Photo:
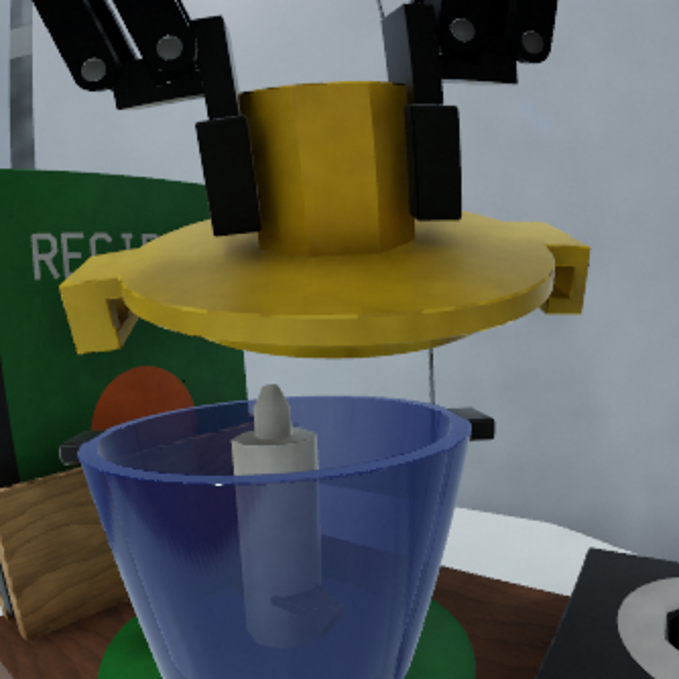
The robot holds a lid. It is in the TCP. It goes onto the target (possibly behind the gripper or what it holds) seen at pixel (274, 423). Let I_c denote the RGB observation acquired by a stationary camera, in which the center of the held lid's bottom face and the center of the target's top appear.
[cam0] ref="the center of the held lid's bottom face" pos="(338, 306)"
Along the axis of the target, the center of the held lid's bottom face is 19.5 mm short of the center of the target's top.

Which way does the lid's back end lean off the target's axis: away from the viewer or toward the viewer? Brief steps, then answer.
If it were straight, the lid would be seen about 92° from end-on
It's seen about 69° from end-on
Its back end leans 92 - 69 = 23° toward the viewer, so its lower end points away from the viewer
So: Toward

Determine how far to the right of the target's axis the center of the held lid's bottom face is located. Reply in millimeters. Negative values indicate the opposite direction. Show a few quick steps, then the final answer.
Lower end at (338, 306), target at (274, 423)
Gap along the axis ≈ 19.5 mm
Pushed straight on, it lands at (345, 419)
Its miss has a component of 71.6 px to the right
Scale that way ≈ 5.74 px/mm
Offset = 71.6 / 5.74 = 12.5 mm
So: 12.5

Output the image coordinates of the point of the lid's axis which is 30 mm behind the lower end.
(324, 126)

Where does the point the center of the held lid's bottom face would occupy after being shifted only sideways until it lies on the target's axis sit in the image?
(265, 311)
